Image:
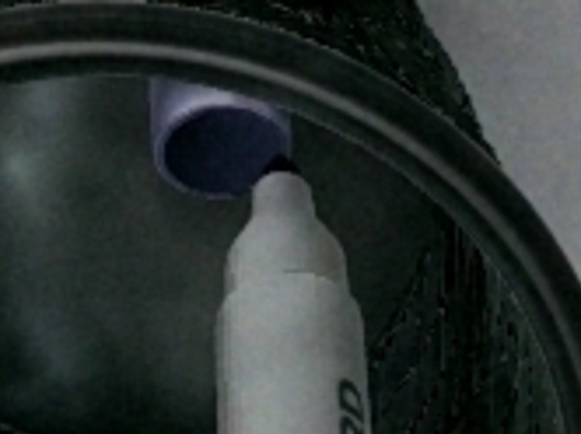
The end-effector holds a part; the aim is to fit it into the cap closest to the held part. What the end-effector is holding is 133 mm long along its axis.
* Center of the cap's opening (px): (222, 153)
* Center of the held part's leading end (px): (279, 159)
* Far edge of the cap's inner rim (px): (226, 193)
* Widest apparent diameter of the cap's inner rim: 118 px
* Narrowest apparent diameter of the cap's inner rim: 81 px
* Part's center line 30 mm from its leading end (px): (290, 354)
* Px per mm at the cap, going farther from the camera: 6.0
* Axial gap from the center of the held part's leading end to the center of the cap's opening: 3.8 mm
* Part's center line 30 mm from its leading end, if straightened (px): (298, 389)
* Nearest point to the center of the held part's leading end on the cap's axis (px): (224, 180)
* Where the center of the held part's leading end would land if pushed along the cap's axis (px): (277, 131)
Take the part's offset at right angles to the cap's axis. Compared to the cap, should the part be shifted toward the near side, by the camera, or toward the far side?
Toward the far side, 2.9 mm.
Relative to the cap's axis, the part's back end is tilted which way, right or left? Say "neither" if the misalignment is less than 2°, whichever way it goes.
neither
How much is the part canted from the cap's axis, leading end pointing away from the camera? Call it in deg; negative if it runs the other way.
11
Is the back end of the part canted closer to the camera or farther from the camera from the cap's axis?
Closer
